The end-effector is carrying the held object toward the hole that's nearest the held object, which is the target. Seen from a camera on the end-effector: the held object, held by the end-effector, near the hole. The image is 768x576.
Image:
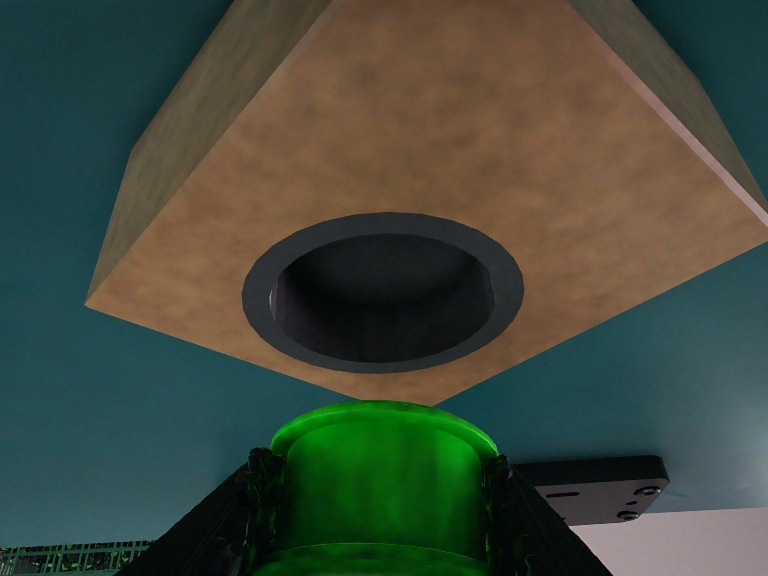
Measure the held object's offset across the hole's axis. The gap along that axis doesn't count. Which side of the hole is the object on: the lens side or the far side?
the far side
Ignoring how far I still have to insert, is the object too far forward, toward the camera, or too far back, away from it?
It's too far back.
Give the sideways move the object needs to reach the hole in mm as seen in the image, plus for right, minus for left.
+0.8 mm
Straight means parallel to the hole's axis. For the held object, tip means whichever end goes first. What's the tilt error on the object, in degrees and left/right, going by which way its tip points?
4° right
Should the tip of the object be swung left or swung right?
It should be swung left.
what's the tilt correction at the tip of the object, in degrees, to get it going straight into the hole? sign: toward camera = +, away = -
+4°
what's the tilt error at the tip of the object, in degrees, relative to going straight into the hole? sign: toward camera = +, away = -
-4°
